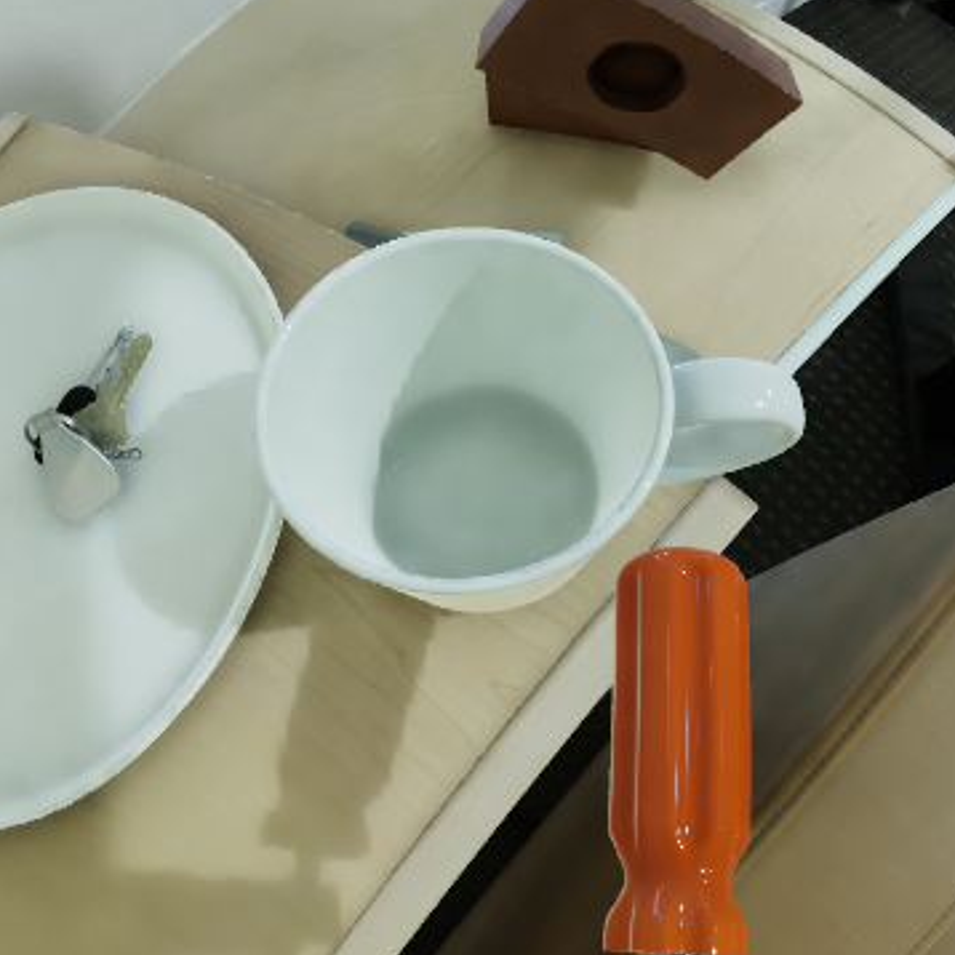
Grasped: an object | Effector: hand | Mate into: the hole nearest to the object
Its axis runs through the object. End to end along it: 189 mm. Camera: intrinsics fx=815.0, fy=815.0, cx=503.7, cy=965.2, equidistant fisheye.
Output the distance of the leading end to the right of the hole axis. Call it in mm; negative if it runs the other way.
2.3

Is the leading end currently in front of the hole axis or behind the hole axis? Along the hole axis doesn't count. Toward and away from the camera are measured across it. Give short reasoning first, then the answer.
Leading end at (680, 567), hole at (636, 77)
Gap along the axis ≈ 205.1 mm
Pushed straight in, it lands at (646, 97)
Its miss has a component of 19.8 px away from the viewer
Scale that way ≈ 2.17 px/mm
Offset = 19.8 / 2.17 = 9.1 mm
Answer: behind
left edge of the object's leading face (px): (623, 567)
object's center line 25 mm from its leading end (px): (681, 671)
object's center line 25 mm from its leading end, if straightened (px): (682, 671)
